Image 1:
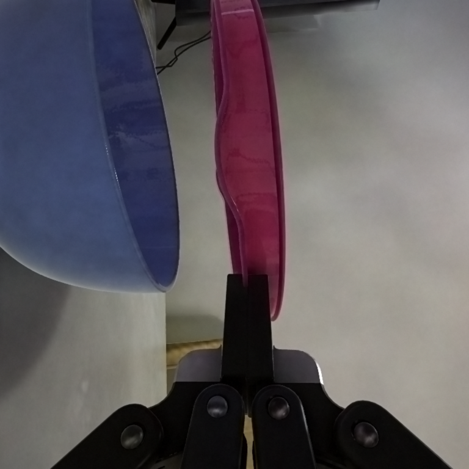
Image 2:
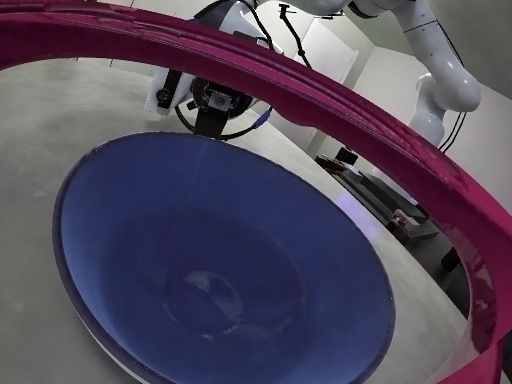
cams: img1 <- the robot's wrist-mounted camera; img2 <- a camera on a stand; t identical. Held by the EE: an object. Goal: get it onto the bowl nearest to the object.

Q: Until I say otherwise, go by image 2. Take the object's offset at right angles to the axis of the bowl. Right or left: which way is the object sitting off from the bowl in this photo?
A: left

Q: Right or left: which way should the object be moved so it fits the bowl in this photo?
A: right

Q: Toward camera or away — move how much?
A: 5.4 mm away from the camera.

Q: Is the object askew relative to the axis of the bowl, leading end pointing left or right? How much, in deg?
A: Right, 2°

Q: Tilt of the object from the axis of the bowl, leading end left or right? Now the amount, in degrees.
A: Right, 2°

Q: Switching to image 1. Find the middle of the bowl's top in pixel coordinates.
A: (153, 143)

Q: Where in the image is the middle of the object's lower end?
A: (214, 173)

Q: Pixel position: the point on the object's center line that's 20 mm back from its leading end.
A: (251, 170)

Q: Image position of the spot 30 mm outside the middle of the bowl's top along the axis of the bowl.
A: (212, 136)

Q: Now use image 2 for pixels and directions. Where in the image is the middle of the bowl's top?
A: (256, 210)

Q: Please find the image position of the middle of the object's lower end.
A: (236, 128)

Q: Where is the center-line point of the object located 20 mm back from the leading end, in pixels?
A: (259, 73)

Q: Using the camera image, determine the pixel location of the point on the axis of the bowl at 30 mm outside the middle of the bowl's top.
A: (291, 147)

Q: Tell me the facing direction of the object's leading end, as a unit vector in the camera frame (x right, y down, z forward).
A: [-0.40, 0.81, 0.43]

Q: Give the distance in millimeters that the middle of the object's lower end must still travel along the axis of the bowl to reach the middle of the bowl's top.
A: 28.8 mm

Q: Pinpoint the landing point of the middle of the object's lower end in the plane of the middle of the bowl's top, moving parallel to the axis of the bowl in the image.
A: (207, 195)

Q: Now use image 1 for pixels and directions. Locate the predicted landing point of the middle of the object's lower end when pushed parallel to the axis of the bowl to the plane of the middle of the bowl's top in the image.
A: (162, 180)
